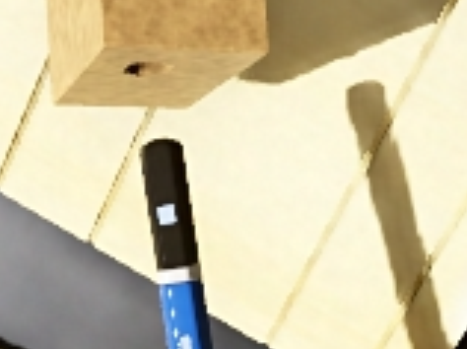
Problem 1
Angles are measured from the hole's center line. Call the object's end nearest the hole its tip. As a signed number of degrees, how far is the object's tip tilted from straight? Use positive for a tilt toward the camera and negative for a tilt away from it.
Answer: +5°
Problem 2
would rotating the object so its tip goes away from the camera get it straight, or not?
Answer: yes
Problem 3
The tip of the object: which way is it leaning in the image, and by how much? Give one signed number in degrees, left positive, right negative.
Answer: 5°
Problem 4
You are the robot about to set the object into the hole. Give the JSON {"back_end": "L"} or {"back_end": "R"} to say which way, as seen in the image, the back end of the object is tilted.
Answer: {"back_end": "R"}
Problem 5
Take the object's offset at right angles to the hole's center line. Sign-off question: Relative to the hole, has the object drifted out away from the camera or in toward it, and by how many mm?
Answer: Out away from the camera, 3.6 mm
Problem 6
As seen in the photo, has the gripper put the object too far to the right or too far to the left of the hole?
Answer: It has put it too far to the right.
